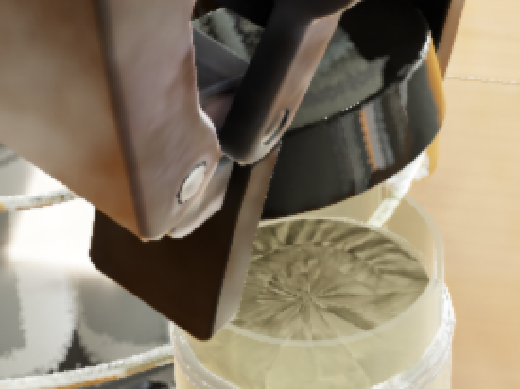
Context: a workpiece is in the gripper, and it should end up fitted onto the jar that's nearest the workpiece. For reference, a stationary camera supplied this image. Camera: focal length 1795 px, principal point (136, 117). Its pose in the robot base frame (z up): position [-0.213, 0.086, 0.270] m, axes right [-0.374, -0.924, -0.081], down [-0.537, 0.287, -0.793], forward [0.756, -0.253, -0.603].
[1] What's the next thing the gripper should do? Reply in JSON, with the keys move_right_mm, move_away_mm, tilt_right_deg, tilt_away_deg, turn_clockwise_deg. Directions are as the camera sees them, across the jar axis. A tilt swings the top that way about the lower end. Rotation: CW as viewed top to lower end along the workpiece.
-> {"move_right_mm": 2.2, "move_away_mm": -0.6, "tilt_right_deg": 12, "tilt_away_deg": -9, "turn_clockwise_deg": 0}
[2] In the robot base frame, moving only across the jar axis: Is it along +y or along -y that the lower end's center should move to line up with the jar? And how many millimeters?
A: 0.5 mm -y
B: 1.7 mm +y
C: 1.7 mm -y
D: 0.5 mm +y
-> C
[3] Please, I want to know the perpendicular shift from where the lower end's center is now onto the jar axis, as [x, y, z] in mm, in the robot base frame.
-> [-1.4, -1.7, 0.0]
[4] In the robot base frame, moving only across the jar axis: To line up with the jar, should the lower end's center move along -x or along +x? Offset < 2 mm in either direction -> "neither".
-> neither
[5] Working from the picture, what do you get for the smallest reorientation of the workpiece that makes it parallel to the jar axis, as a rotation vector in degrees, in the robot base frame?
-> [7, -13, 0]
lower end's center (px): (289, 134)
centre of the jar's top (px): (308, 251)
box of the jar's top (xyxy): [175, 167, 444, 346]
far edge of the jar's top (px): (305, 166)
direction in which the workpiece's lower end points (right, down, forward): [0.27, 0.85, 0.45]
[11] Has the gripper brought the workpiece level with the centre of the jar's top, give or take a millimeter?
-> no
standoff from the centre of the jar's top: 21.9 mm
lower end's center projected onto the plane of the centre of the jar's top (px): (293, 249)
